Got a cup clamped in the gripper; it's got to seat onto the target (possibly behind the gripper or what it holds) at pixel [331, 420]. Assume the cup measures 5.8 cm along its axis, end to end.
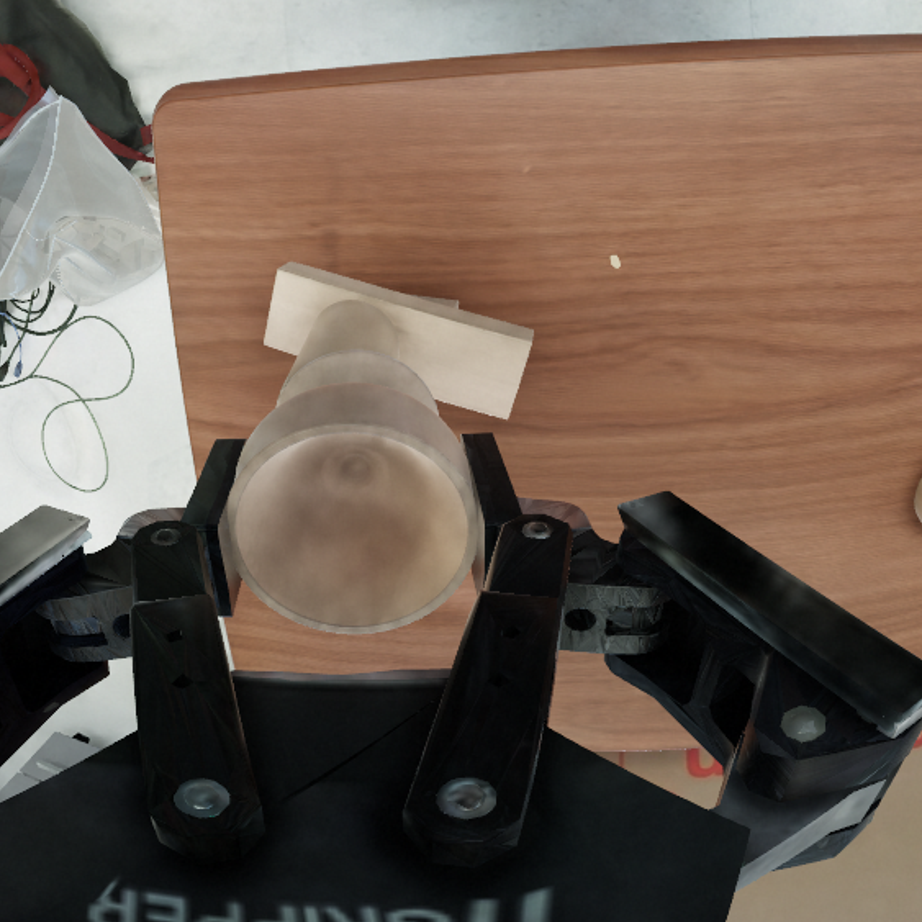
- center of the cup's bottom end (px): (356,424)
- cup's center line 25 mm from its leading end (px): (354,465)
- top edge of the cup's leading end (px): (356,347)
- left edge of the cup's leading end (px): (275,421)
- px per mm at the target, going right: 3.7
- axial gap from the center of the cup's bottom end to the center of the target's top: 5.6 mm
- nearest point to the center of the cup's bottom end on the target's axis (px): (324,429)
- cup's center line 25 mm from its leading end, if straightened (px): (326,470)
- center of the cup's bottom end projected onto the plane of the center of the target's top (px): (362,416)

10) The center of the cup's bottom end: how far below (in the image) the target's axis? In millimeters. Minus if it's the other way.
-2.4

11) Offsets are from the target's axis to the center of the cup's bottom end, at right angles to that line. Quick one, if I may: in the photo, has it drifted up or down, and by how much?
Up, 2.4 mm

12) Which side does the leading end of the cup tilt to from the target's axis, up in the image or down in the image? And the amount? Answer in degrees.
4.2° down

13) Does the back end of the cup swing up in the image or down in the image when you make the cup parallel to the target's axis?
down
